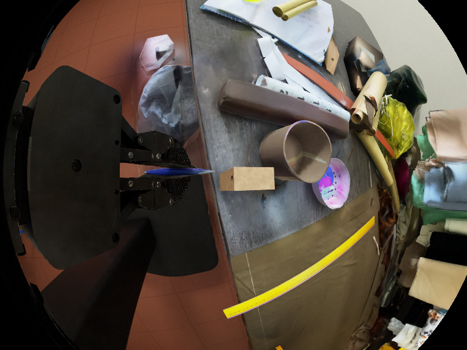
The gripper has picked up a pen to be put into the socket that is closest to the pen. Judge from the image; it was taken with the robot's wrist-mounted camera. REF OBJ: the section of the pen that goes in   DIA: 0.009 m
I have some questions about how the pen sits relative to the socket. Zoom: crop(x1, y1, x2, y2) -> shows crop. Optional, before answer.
crop(170, 130, 270, 230)
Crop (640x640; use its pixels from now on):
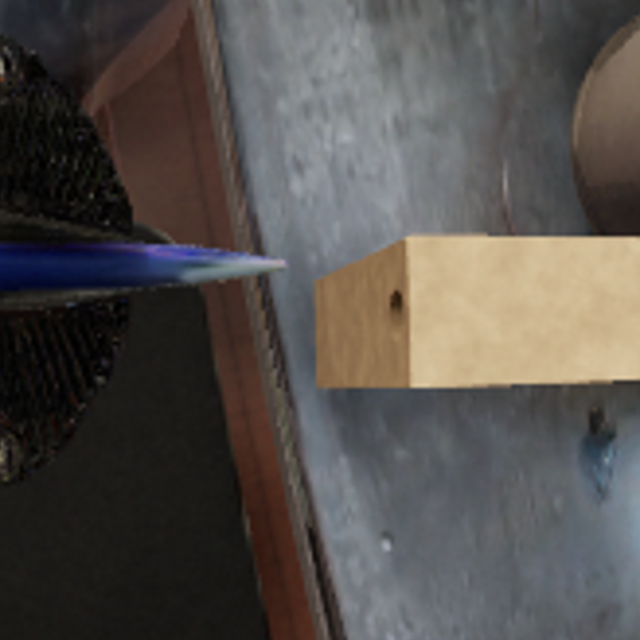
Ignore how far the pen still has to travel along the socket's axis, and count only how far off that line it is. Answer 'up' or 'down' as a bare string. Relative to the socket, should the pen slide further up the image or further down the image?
down
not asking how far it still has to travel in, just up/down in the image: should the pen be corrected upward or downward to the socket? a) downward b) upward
a
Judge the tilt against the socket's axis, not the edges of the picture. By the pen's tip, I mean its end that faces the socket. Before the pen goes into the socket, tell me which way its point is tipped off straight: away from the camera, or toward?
Toward
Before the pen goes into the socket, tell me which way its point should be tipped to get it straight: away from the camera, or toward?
Away
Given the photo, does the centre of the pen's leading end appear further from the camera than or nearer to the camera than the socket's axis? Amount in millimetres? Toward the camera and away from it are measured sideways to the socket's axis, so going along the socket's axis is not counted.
Hard to tell from this view: somewhere between 7 mm nearer and 5 mm further. A closer look or another angle would help.
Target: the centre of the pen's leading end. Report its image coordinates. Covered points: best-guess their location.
[287, 264]
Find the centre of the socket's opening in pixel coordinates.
[396, 316]
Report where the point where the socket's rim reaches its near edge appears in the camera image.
[404, 316]
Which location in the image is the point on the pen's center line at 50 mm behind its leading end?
[16, 266]
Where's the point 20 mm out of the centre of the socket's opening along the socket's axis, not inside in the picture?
[293, 317]
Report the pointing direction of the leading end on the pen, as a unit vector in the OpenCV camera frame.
[0.98, -0.01, 0.19]
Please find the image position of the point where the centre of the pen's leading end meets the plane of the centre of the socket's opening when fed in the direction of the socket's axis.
[399, 264]
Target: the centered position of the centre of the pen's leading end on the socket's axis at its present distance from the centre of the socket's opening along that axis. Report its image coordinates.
[286, 317]
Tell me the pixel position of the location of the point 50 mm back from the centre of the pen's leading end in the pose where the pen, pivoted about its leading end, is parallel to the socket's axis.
[13, 265]
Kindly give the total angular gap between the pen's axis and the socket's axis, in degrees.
5 deg
